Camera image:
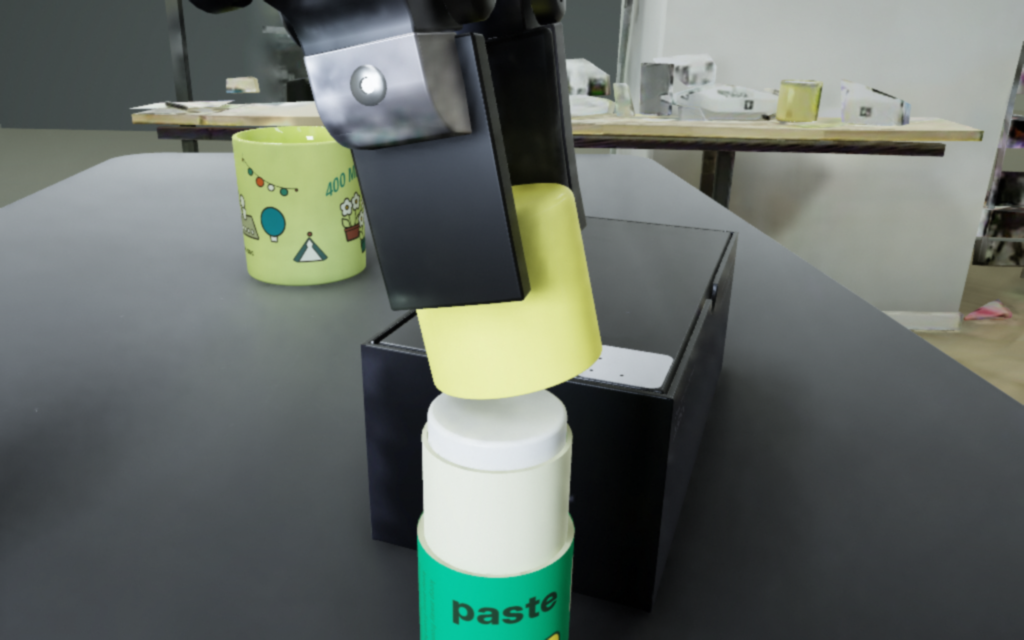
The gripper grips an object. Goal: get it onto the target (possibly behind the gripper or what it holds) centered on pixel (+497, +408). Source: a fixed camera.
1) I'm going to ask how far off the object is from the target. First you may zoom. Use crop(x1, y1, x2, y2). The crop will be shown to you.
crop(330, 240, 630, 540)
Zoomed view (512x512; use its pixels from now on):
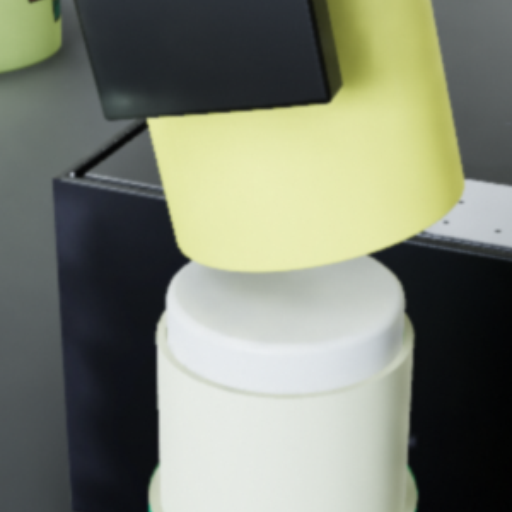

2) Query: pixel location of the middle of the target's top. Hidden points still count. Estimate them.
(286, 287)

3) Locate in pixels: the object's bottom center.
(320, 208)

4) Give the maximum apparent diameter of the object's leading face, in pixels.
292 px

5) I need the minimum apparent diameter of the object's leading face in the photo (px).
104 px

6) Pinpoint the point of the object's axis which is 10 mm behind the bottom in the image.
(300, 119)

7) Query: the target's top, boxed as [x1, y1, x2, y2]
[165, 235, 406, 348]

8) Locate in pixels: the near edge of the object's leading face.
(318, 267)

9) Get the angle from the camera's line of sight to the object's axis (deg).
69°

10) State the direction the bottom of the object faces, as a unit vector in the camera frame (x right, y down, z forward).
[0.20, 0.93, 0.30]

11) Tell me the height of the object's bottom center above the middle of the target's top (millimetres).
7.0 mm

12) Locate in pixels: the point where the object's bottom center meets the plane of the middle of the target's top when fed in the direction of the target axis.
(318, 267)

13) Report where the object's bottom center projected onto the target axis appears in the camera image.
(286, 226)

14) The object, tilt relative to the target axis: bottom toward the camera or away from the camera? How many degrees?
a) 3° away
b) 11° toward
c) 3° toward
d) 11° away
c

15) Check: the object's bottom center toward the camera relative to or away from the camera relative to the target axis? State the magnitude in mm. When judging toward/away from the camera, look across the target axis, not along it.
Away, 4.6 mm

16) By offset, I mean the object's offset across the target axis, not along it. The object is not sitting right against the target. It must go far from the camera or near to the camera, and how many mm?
Near to the camera, by 4.6 mm.

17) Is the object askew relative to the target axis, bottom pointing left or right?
Right

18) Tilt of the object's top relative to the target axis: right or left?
Left
